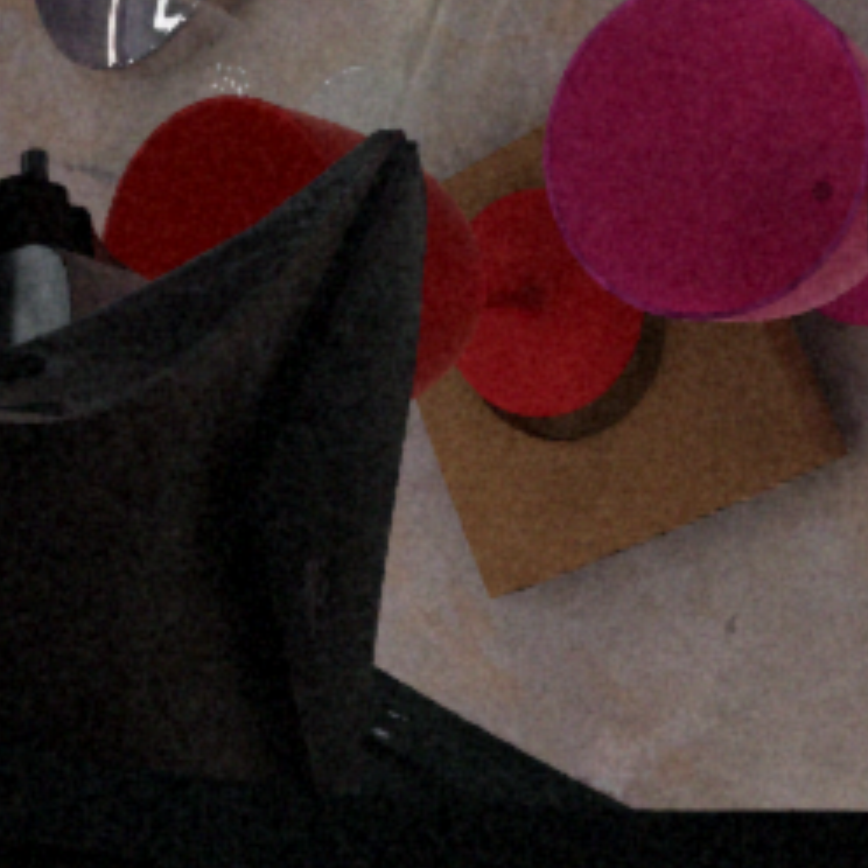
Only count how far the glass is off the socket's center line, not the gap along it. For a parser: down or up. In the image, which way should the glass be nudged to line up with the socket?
down
